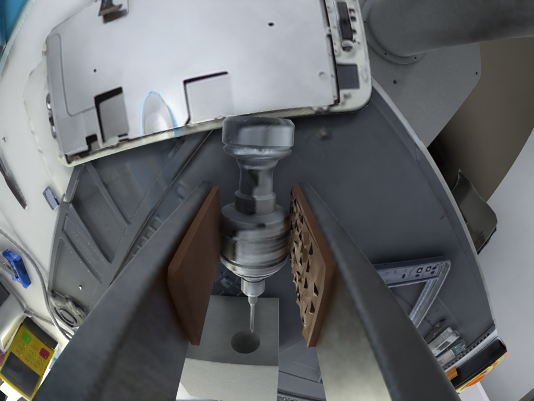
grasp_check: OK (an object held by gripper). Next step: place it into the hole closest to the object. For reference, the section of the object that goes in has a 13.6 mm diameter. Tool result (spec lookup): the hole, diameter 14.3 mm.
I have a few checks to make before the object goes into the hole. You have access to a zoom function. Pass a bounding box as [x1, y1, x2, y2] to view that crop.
[170, 230, 320, 380]
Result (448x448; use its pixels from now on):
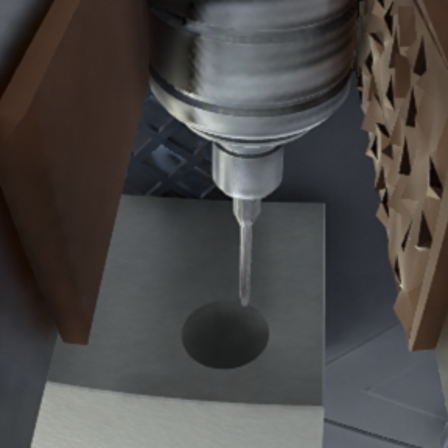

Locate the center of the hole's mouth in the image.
(225, 333)

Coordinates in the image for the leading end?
(244, 304)

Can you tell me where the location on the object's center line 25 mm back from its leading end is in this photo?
(247, 189)

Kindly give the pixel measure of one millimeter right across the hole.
6.1

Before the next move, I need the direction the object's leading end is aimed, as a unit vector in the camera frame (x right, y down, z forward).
[-0.05, 0.95, 0.30]

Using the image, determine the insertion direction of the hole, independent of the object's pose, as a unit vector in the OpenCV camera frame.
[0.01, 0.92, 0.39]

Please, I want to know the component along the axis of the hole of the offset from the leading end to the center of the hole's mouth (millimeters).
6

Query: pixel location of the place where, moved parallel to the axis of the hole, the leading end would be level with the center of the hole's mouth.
(246, 326)

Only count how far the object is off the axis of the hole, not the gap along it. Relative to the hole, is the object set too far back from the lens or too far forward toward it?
Too far back from the lens, 1 mm.

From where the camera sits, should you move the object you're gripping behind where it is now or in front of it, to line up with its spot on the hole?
In front

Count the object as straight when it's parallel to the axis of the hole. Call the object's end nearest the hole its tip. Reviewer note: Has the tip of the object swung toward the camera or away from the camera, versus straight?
The tip has swung 4° toward the camera.
